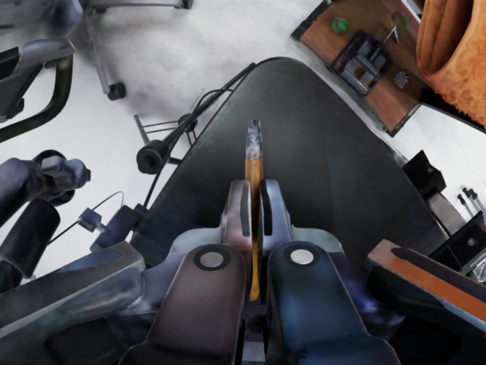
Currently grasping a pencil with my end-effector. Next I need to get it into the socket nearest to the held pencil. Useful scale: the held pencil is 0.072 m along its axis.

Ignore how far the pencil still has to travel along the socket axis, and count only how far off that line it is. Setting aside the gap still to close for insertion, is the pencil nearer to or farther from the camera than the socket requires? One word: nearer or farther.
farther
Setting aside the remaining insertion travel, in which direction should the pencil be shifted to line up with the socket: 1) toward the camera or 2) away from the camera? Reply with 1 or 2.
1
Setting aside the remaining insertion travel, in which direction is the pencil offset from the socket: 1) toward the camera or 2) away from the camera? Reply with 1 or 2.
2
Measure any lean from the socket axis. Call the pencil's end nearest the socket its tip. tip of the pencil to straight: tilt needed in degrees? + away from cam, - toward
+12°
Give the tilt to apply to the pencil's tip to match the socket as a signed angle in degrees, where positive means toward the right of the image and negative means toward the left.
-10°
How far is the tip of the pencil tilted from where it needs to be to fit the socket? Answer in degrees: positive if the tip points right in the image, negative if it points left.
+10°
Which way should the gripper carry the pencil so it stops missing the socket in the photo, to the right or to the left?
It should carry it to the right.
